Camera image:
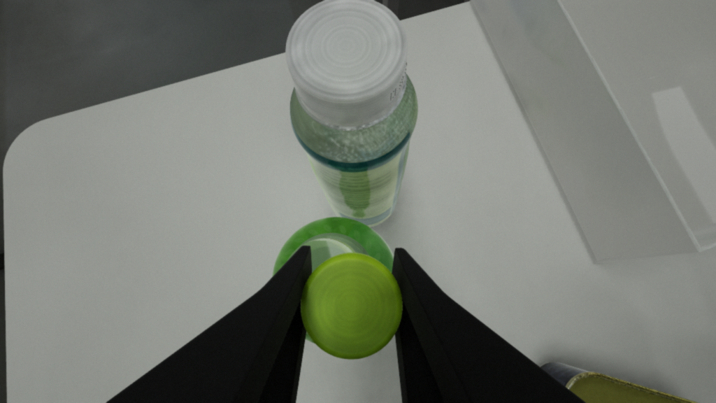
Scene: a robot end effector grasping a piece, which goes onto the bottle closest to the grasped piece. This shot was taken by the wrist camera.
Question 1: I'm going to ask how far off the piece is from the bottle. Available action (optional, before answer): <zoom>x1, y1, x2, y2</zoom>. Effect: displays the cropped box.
<zoom>230, 133, 500, 403</zoom>
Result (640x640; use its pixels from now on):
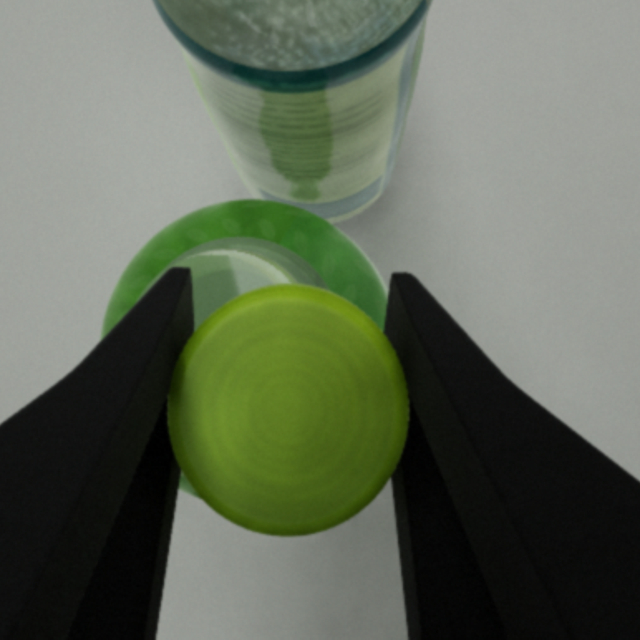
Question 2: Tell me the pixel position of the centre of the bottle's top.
(208, 338)
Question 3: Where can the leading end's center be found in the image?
(288, 397)
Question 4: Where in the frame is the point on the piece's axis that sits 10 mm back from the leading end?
(288, 407)
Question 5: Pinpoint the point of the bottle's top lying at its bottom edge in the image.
(205, 428)
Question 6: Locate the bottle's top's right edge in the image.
(293, 338)
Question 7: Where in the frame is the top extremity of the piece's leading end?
(289, 283)
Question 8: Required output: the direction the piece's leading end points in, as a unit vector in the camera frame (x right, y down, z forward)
[-0.01, 0.17, 0.99]
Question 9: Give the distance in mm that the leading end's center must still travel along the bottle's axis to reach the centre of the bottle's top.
Can't tell exactly from nearly end-on: probably 6 to 19 mm. A side view would settle it.
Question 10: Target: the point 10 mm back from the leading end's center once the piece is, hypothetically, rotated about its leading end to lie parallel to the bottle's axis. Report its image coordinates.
(283, 400)
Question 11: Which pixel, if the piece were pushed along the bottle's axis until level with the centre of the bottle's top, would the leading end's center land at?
(293, 394)
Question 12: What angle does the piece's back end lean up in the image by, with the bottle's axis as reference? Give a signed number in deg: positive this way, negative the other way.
-5
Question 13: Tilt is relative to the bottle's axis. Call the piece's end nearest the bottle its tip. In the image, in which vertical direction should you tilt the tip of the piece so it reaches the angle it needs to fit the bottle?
Down
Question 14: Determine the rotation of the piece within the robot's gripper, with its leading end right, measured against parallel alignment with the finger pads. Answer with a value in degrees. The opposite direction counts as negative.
1
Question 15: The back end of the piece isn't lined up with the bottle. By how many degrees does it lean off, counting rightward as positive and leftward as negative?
+4°
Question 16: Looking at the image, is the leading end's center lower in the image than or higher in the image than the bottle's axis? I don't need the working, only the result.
Lower
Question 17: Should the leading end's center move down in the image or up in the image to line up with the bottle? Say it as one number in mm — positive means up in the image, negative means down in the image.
8.1
